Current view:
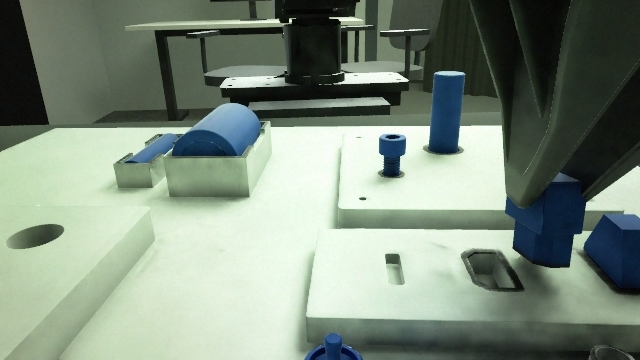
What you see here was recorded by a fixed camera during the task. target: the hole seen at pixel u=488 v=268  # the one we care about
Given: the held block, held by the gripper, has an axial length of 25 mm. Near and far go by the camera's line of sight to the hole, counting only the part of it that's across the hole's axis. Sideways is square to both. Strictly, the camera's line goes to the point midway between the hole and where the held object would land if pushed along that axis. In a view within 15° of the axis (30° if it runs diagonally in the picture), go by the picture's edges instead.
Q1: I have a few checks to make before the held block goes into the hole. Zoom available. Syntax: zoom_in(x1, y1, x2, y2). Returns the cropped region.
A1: zoom_in(420, 140, 640, 360)
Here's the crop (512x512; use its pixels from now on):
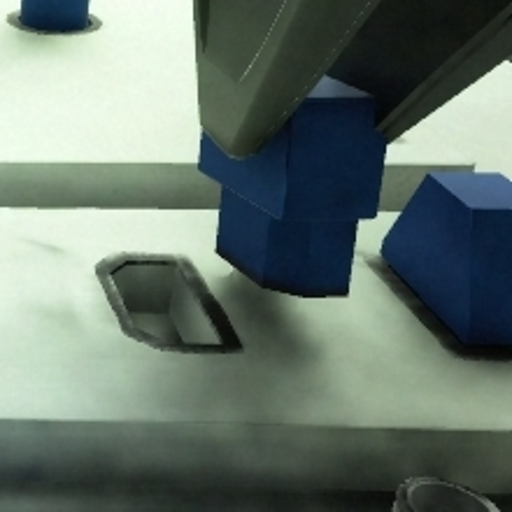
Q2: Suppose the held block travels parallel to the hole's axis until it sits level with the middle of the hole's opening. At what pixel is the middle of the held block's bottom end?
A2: (265, 300)
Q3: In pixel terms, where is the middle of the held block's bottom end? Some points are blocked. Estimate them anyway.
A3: (271, 268)
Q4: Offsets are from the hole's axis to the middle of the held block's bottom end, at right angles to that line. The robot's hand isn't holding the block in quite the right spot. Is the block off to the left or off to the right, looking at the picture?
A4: It's off to the right.
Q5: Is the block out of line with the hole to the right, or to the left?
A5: right
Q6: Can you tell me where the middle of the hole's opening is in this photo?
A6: (159, 299)
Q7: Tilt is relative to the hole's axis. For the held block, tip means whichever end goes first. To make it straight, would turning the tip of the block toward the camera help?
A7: No
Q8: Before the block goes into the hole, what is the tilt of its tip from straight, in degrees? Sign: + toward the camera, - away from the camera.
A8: +9°
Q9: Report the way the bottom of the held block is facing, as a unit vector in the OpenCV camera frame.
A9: [0.00, 0.98, 0.22]
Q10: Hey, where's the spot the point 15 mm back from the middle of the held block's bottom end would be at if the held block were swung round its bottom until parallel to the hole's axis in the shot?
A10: (290, 164)
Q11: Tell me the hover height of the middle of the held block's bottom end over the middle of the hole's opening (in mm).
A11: 4.8 mm
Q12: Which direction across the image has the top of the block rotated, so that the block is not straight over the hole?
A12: Left
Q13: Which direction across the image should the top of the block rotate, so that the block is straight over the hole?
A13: Right
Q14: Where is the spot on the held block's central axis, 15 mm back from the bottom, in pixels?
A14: (284, 157)
